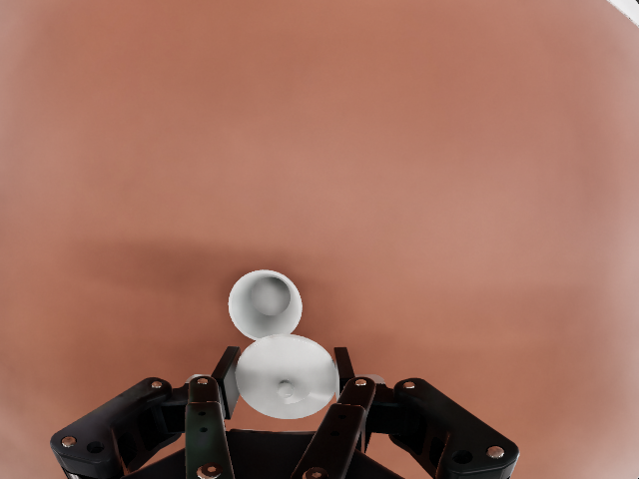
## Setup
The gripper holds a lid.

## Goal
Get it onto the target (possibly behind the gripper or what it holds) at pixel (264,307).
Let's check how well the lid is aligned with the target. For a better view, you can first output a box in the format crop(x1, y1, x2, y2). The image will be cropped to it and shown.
crop(150, 219, 410, 479)
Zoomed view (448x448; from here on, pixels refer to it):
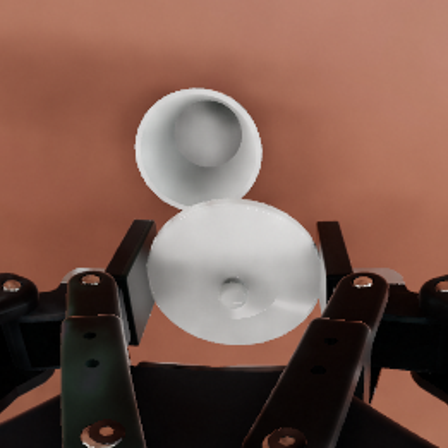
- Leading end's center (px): (234, 273)
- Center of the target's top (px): (197, 152)
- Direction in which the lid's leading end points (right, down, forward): [-0.06, -0.15, 0.99]
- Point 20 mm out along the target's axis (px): (189, 167)
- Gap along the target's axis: 28.9 mm
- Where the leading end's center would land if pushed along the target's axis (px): (239, 237)
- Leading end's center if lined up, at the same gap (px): (184, 175)
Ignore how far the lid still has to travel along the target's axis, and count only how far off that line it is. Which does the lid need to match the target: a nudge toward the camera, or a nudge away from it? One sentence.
It needs a nudge toward the camera.
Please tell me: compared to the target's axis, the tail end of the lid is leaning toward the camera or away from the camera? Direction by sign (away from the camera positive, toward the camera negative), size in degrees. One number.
8
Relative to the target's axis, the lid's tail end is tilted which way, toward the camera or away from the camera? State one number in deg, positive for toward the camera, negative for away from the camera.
-8
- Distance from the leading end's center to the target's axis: 33.2 mm
